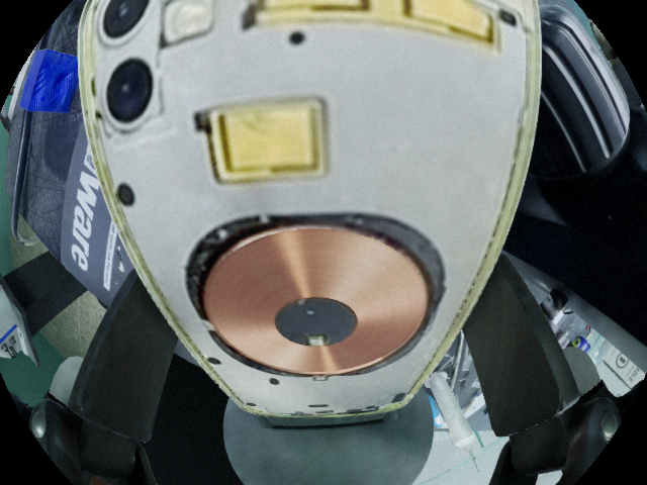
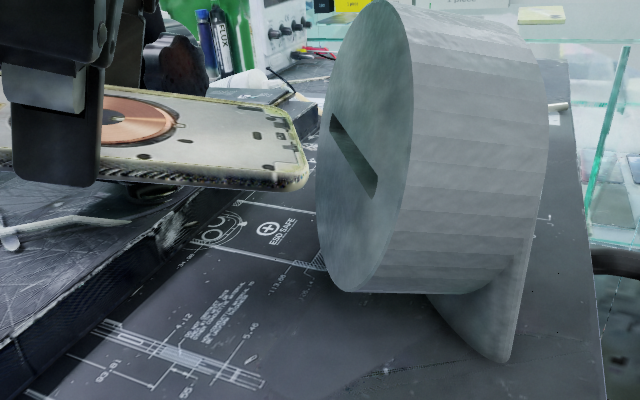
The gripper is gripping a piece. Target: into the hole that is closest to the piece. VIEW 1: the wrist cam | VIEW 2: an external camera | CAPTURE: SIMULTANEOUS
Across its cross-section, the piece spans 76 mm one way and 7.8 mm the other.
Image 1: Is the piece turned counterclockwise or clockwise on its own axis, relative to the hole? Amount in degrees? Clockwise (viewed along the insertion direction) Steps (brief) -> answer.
Across its leading end, its midline runs from [259, 409] to [388, 405]
Matched to the hole, that would run from [259, 411] to [388, 403]
So it's rolled about 2° clockwise
Final answer: clockwise, 2 degrees
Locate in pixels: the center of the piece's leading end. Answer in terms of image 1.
[324, 411]
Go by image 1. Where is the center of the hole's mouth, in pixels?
[328, 420]
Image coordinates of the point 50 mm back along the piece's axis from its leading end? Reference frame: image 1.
[320, 366]
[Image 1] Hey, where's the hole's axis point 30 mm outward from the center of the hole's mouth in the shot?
[327, 405]
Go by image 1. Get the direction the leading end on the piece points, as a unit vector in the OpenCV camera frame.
[0.03, 0.83, 0.56]
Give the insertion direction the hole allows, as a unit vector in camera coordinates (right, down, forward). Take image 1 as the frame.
[0.03, 0.83, 0.56]
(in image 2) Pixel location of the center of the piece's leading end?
[298, 144]
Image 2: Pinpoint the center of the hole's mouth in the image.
[349, 149]
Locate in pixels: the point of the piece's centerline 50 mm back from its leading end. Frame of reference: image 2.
[171, 131]
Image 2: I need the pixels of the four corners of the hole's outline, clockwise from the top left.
[332, 111], [379, 177], [372, 202], [328, 130]
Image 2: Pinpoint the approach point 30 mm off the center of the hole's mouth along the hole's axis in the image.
[279, 142]
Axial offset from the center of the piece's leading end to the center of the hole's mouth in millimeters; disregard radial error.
22.4 mm
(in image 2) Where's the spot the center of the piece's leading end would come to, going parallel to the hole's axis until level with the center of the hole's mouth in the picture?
[350, 149]
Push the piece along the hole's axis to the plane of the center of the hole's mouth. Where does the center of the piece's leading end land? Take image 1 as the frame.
[325, 421]
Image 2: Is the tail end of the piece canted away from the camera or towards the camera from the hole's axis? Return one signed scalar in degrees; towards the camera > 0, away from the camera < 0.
0
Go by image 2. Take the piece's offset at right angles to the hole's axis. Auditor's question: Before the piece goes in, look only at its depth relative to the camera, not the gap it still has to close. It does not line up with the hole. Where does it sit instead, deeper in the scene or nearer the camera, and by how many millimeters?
Nearer the camera, 1.8 mm
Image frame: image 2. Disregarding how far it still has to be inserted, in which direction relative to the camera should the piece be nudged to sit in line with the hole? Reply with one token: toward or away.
away
